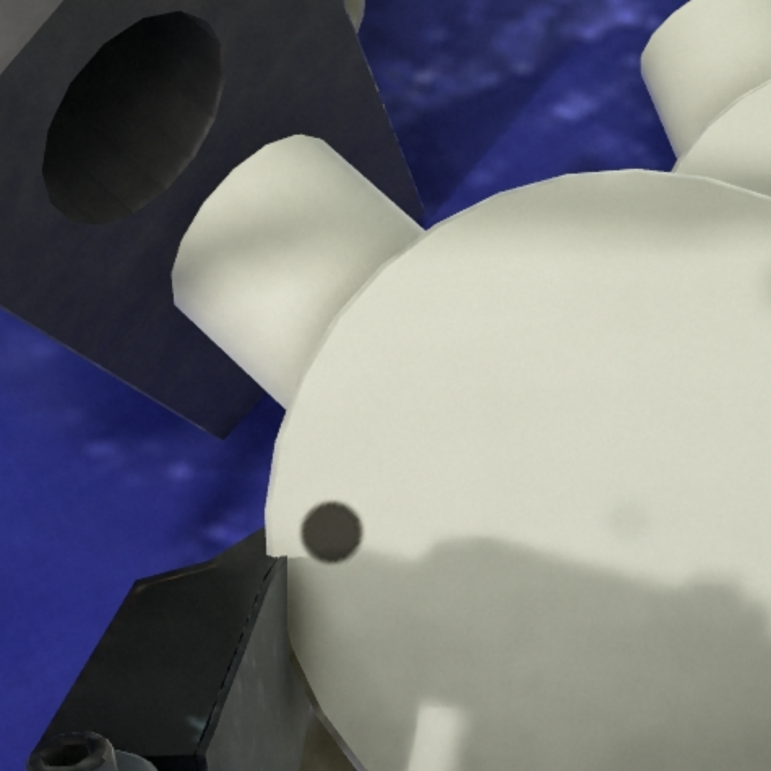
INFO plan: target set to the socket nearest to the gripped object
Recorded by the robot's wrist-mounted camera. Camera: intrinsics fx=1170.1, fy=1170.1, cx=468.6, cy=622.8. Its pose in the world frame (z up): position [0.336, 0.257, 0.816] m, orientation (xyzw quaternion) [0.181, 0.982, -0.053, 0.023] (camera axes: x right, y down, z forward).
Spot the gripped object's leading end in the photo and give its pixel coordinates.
[250, 226]
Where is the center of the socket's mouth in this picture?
[138, 124]
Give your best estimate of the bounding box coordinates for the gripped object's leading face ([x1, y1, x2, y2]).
[168, 130, 327, 312]
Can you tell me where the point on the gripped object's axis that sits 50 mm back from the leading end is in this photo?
[577, 525]
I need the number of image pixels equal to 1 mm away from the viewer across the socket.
5.6
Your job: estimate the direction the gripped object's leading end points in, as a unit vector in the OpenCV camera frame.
[-0.73, -0.68, 0.08]
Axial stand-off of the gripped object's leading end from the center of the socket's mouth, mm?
13 mm
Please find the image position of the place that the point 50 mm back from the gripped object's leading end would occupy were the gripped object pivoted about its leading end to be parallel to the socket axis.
[581, 519]
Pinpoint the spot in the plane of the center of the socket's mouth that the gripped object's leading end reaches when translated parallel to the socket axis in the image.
[165, 152]
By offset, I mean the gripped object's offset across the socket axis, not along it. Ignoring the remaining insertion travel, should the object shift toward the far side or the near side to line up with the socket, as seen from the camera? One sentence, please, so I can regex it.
It should shift toward the near side.
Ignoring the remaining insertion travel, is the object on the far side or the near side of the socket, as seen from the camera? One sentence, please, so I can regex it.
It is on the far side.
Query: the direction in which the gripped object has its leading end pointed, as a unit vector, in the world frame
[0.44, -0.90, 0.03]
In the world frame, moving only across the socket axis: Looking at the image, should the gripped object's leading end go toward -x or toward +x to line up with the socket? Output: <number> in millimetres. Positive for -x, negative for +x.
-1
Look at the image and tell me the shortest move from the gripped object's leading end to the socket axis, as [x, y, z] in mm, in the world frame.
[0.8, 0.4, 7.4]
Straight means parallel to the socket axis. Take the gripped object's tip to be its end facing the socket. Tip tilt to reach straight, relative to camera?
2° away from the camera.
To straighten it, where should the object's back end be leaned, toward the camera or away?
It should be leaned toward the camera.
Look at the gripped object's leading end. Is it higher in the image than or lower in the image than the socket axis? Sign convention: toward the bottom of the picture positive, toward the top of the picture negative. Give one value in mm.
0
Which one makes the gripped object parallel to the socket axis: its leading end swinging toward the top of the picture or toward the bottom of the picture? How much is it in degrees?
down, 1°
